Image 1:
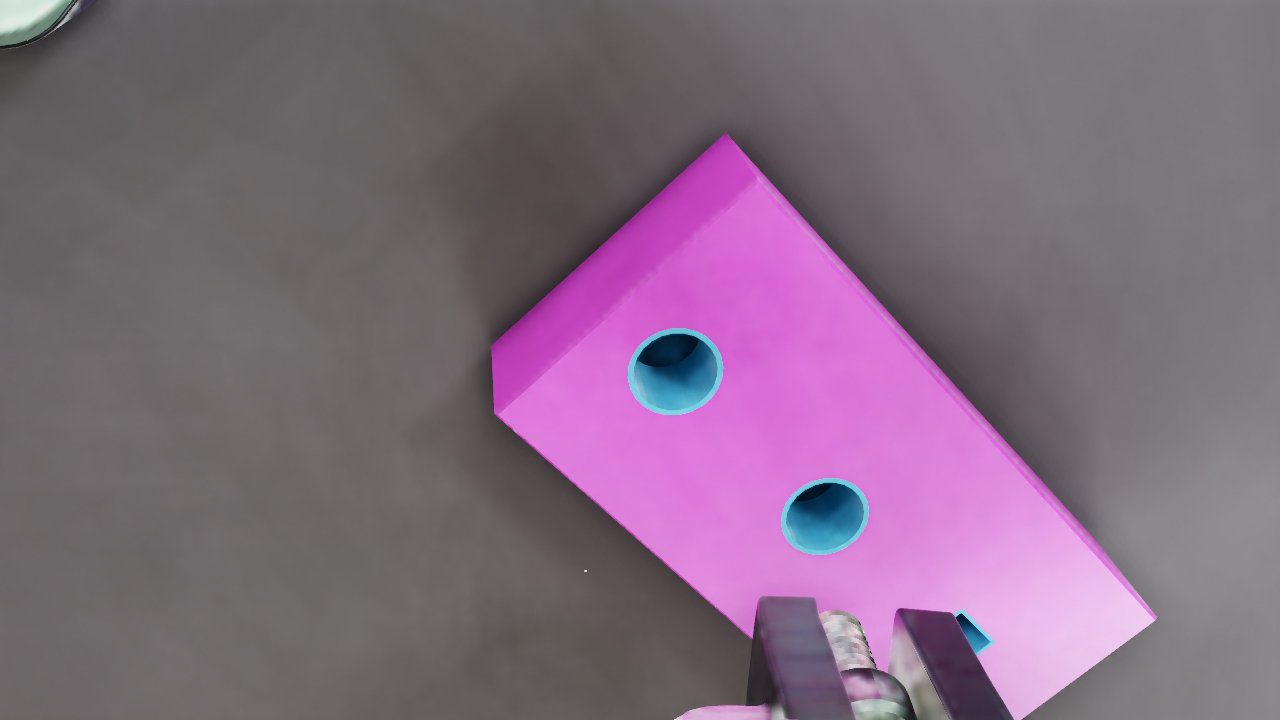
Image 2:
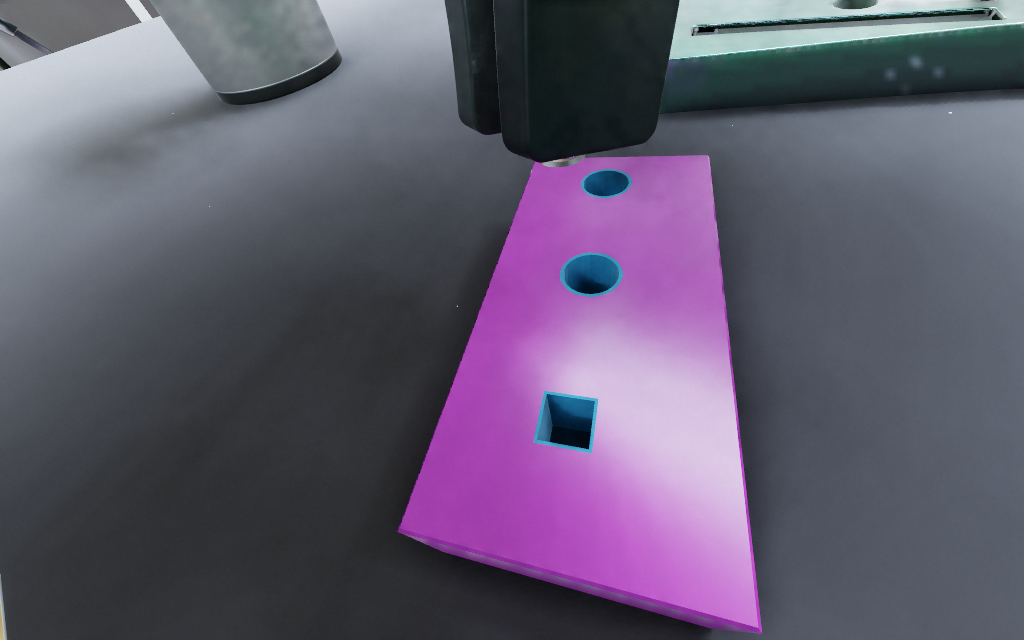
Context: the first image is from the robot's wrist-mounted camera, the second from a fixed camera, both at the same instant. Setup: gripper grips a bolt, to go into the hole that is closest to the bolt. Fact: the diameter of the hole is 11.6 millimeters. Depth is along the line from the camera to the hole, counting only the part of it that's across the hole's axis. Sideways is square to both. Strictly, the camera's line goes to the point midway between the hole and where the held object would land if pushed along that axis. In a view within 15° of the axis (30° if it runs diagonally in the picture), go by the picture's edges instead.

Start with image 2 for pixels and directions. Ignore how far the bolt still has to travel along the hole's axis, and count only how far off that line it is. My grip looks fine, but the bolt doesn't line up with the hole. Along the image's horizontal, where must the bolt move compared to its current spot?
To the right of it.

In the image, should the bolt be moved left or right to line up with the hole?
Right

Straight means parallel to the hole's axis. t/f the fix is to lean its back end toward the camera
true

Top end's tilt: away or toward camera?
away

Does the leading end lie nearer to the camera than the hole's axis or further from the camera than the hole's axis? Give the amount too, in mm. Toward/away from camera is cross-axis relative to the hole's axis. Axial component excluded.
Further, 2.9 mm

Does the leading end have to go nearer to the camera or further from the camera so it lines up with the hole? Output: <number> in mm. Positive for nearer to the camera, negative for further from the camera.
2.9
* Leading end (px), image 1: [833, 636]
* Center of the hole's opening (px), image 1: [825, 517]
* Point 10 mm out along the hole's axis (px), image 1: [842, 554]
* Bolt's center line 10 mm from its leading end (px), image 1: [847, 681]
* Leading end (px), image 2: [561, 156]
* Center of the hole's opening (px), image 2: [590, 273]
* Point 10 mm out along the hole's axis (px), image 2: [591, 237]
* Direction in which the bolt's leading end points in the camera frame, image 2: [0.14, 0.69, 0.71]
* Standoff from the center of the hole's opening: 25.5 mm
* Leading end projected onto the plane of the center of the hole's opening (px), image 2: [568, 265]
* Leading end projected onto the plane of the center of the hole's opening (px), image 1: [789, 530]

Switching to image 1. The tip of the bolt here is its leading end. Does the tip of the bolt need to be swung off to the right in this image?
No.
